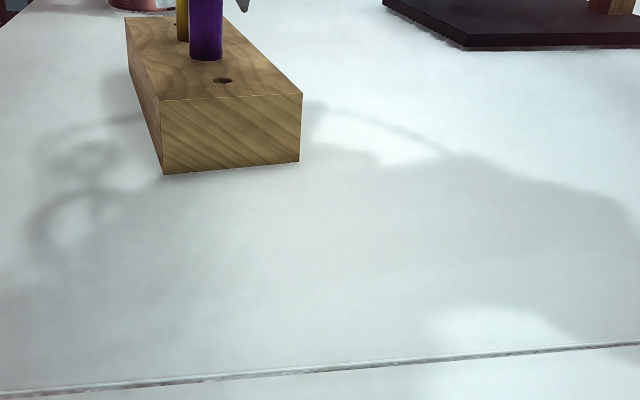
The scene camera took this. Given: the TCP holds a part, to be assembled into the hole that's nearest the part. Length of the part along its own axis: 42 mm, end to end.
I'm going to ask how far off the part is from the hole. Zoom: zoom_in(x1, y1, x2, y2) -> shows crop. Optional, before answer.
zoom_in(190, 0, 310, 120)
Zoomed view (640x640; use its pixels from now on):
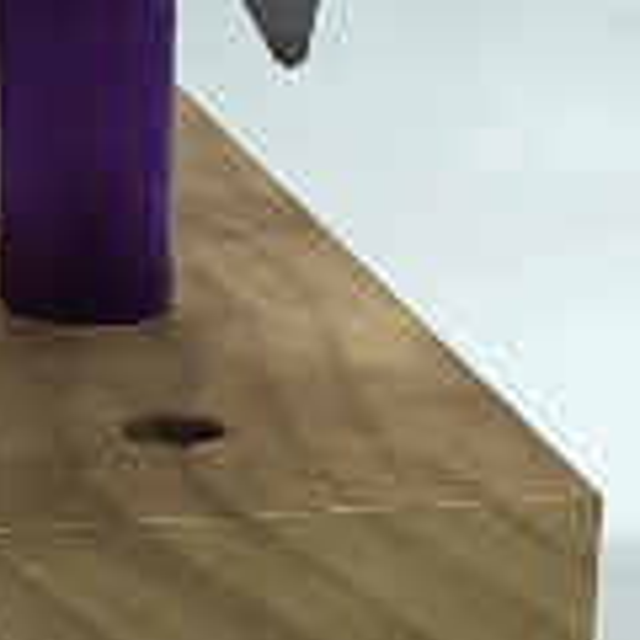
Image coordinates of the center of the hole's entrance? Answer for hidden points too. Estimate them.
[172, 426]
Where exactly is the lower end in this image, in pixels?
[292, 65]
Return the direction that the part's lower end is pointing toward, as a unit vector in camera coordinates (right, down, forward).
[0.08, 0.82, 0.56]
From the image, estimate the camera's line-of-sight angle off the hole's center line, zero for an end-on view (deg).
73°
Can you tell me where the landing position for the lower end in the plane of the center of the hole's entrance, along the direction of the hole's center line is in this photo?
[290, 434]
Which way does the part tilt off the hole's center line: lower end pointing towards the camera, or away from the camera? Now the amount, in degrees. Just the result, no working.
Away, 5°
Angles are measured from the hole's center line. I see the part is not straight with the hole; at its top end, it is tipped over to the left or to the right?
It is tipped to the left.
